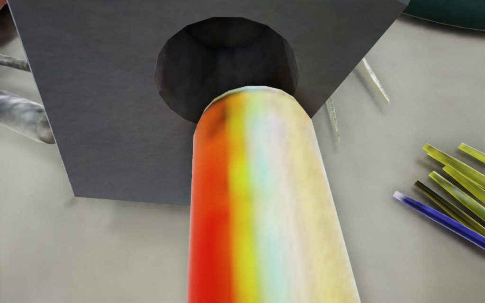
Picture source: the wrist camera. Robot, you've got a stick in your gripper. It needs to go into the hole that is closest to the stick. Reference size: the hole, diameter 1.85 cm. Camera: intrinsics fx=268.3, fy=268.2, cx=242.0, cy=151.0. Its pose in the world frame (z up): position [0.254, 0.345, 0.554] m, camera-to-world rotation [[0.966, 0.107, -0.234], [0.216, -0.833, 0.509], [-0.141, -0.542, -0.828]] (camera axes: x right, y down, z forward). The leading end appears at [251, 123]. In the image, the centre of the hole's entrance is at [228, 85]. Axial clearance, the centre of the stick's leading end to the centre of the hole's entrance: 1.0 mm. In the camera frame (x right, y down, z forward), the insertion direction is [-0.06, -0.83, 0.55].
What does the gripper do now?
Move the stick 2.9 mm left and 7.0 mm toward the camera. Then push it straight in.

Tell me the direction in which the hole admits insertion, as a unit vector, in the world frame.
[-0.27, 0.96, 0.00]

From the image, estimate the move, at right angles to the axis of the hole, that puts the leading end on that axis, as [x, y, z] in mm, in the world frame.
[-2.1, -0.6, 7.2]

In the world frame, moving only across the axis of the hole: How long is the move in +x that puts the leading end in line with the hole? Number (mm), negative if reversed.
-2.1

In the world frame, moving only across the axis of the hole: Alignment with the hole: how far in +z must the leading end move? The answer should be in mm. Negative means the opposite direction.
+7.2
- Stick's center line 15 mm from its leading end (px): [262, 219]
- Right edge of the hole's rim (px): [299, 79]
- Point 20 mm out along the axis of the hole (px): [234, 238]
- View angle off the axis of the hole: 42 deg
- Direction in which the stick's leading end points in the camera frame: [-0.07, -0.83, 0.55]
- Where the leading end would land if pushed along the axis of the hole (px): [251, 118]
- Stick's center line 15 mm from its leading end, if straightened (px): [261, 219]
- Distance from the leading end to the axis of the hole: 7.6 mm
